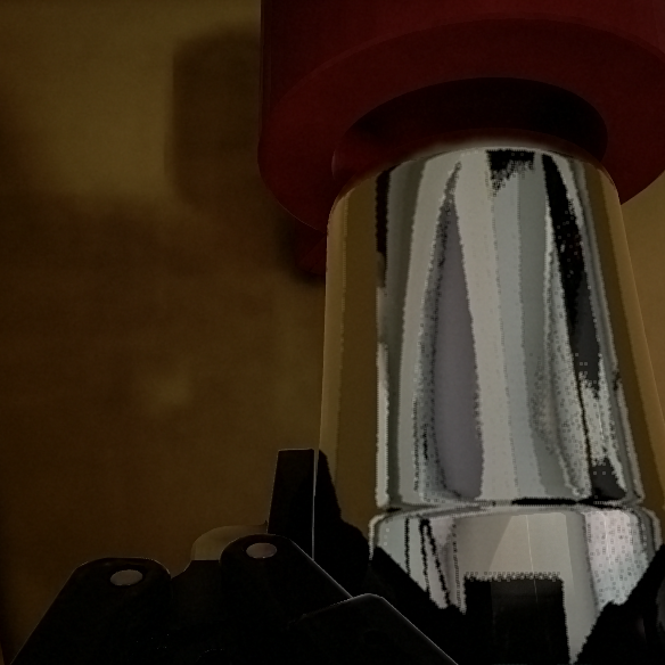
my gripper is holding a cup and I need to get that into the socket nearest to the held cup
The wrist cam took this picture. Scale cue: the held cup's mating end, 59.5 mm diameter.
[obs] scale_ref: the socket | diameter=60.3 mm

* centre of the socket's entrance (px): (465, 163)
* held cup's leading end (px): (466, 197)
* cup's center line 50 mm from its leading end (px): (484, 431)
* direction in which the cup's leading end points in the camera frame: [-0.01, -0.95, 0.31]
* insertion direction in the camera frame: [0.00, -0.95, 0.31]
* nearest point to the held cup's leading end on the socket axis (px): (469, 220)
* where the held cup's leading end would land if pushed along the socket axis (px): (462, 138)
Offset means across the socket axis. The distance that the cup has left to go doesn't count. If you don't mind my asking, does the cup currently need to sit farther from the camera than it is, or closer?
farther
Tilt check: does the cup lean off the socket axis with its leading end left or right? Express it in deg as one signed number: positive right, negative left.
-0.5
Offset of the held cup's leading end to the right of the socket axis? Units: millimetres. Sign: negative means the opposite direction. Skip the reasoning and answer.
0
